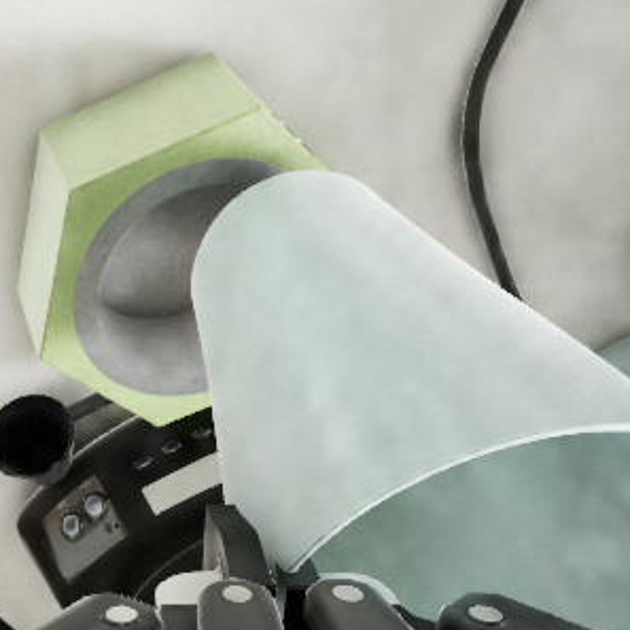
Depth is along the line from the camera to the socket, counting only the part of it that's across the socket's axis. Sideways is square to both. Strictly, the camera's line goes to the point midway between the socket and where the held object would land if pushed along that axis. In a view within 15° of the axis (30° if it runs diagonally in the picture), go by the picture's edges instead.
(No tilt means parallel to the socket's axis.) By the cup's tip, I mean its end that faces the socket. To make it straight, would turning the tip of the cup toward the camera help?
Yes

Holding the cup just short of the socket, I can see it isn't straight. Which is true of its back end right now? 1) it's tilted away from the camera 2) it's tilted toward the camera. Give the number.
2

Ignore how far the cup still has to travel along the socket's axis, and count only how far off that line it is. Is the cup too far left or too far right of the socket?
right

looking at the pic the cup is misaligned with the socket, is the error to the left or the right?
to the right

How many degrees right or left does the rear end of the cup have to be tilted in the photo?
4° right.

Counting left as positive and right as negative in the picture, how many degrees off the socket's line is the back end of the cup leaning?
4°
